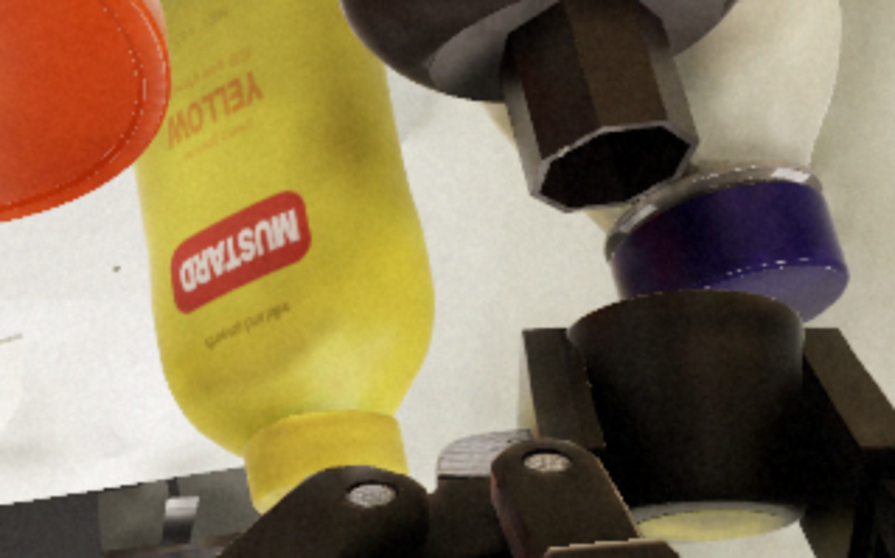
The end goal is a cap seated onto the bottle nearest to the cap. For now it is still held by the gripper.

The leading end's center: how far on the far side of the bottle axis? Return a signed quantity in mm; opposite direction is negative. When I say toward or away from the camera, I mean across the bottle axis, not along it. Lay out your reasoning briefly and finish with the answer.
Leading end at (681, 333), bottle at (614, 169)
Gap along the axis ≈ 30.9 mm
Pushed straight on, it lands at (624, 139)
Its miss has a component of 25.5 px towards the camera
Scale that way ≈ 3.2 px/mm
Offset = 25.5 / 3.2 = 8.0 mm
Answer: -8.0
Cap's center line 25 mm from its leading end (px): (693, 514)
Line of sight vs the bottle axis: 63 degrees
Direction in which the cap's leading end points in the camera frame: [-0.01, -0.95, 0.31]
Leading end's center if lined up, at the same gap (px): (668, 356)
